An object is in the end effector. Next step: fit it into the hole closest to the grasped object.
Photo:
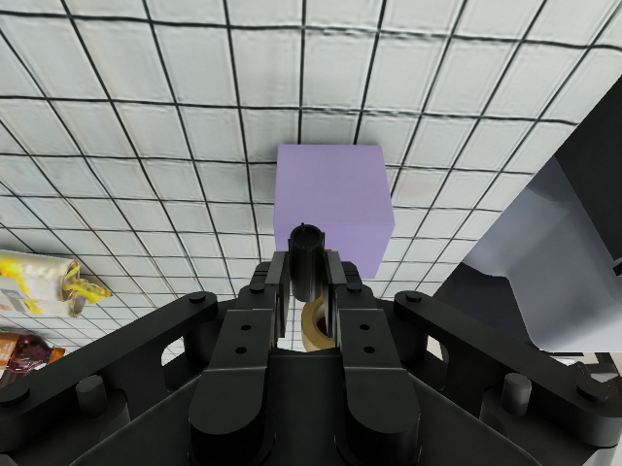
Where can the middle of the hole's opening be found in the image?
(334, 318)
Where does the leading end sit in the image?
(306, 288)
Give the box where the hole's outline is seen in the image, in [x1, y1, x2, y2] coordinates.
[315, 300, 353, 337]
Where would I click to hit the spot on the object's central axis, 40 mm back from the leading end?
(306, 239)
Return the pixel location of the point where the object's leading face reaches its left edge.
(291, 287)
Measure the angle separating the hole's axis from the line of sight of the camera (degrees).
21°
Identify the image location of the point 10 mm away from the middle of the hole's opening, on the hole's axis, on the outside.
(335, 312)
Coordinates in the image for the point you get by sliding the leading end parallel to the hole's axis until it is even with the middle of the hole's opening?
(306, 307)
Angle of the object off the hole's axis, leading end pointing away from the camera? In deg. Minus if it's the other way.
-5
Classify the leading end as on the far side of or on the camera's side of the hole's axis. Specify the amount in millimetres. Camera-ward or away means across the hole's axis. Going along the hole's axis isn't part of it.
Far side, 4.6 mm
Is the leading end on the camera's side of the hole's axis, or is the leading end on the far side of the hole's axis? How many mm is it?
Far side, 4.6 mm
